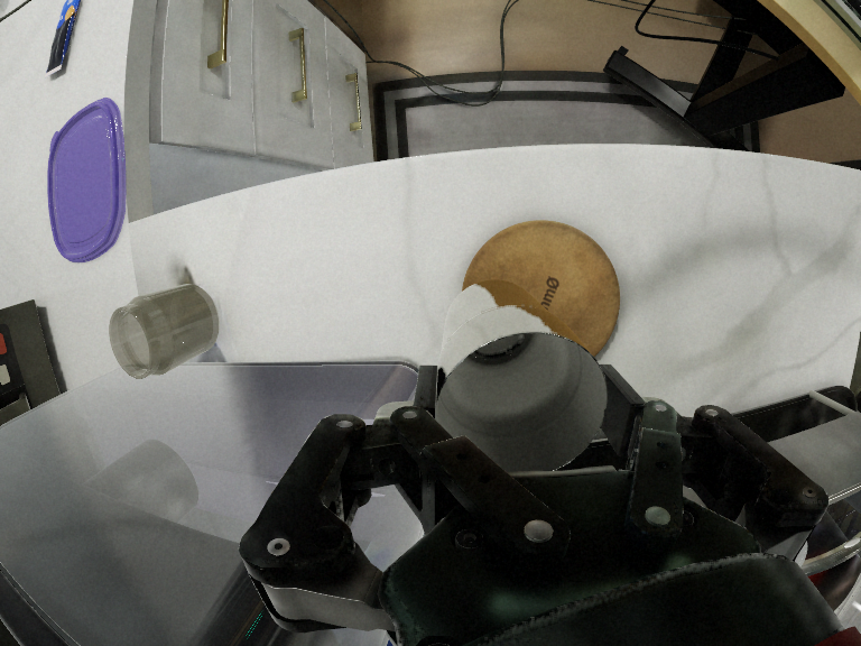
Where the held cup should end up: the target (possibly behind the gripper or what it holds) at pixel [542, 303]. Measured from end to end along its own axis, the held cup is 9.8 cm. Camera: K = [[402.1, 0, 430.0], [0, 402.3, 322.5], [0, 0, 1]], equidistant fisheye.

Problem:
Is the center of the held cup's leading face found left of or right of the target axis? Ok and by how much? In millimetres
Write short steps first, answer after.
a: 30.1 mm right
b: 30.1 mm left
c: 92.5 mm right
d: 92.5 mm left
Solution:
Leading end at (491,321), target at (542,303)
Gap along the axis ≈ 10.2 mm
Pushed straight on, it lands at (492,317)
Its miss has a component of 48.8 px left
Scale that way ≈ 1.62 px/mm
Offset = 48.8 / 1.62 = 30.1 mm
=> b
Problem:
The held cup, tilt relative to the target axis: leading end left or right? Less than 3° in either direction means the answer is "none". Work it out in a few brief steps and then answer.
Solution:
Leading end at (491,321)
50 mm back along its center line: (504,359)
If it were straight, that would be at (486,348)
The difference has a component of 19.0 px right
At about 2.09 px/mm, that's 19.0 / 2.09 = 9.1 mm
Its tail end leans asin(9.1 / 50) = 10° that way, so its leading end points left
=> Left
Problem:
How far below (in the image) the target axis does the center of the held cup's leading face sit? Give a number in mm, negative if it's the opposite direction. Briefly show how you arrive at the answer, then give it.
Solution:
Leading end at (491,321), target at (542,303)
Gap along the axis ≈ 10.2 mm
Pushed straight on, it lands at (492,317)
Its miss has a component of 17.2 px down in the image
Scale that way ≈ 1.59 px/mm
Offset = 17.2 / 1.59 = 10.8 mm
=> 10.8
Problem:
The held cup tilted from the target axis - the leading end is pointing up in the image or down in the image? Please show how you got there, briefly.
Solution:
Leading end at (491,321)
50 mm back along its center line: (504,359)
If it were straight, that would be at (486,348)
The difference has a component of 10.1 px down in the image
At about 1.98 px/mm, that's 10.1 / 1.98 = 5.1 mm
Its tail end leans asin(5.1 / 50) = 6° that way, so its leading end points up in the image
=> Up
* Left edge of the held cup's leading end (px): (451,322)
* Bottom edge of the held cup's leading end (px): (489,358)
